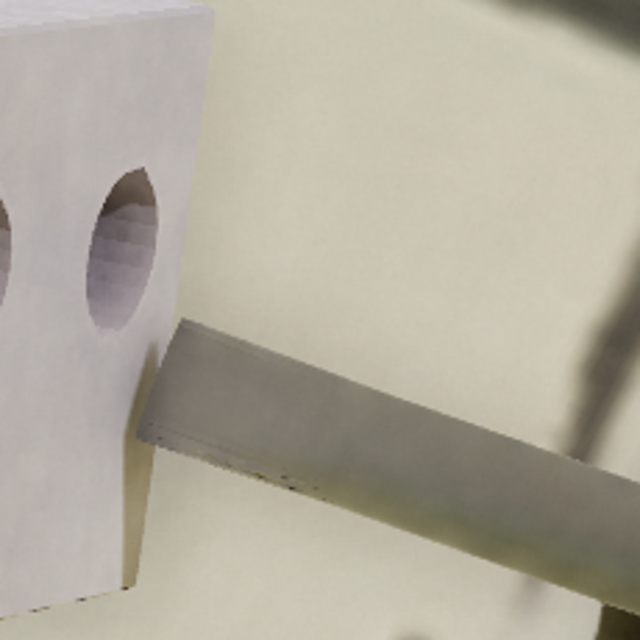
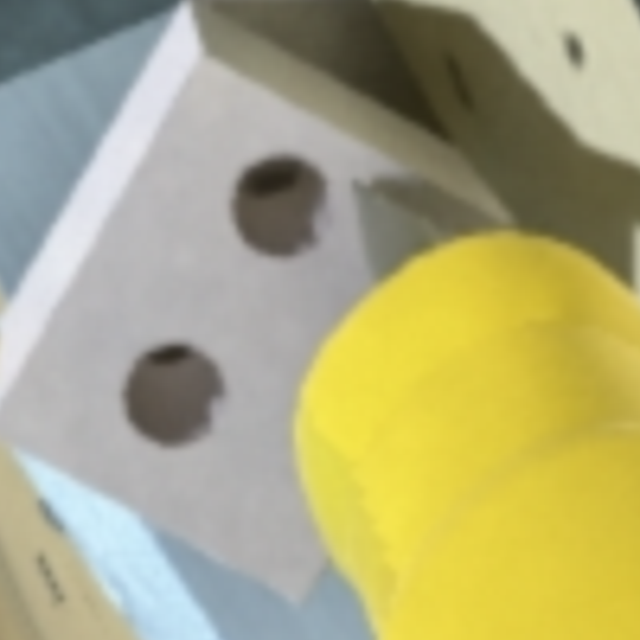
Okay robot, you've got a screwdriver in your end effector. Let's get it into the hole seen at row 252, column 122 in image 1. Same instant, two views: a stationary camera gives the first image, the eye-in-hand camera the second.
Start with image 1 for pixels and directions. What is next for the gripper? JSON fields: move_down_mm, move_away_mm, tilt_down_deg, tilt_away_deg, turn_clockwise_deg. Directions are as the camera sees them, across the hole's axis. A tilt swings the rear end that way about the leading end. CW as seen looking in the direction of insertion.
{"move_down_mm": -5.8, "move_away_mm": -5.0, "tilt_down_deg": -7, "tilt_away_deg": 4, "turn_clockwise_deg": 0}
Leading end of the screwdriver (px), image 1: (159, 377)
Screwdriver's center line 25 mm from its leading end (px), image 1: (589, 531)
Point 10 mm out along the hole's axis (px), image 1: (305, 288)
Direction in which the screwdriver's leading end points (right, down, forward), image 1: [-0.87, -0.30, 0.39]
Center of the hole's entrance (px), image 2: (283, 207)
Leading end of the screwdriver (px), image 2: (378, 204)
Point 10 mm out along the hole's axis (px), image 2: (291, 229)
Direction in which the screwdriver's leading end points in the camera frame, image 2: [-0.14, -0.19, 0.97]
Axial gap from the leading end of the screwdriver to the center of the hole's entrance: 0.12 cm
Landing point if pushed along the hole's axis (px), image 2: (376, 202)
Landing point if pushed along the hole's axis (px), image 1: (137, 373)

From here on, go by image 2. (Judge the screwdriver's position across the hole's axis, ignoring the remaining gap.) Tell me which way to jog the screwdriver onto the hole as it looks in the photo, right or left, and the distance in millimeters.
Left, 7.7 millimeters

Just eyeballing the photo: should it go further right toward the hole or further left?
It should go further left.

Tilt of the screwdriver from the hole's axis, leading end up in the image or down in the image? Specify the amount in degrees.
Up, 7°

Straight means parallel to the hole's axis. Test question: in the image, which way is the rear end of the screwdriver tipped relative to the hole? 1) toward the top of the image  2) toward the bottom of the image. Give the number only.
2
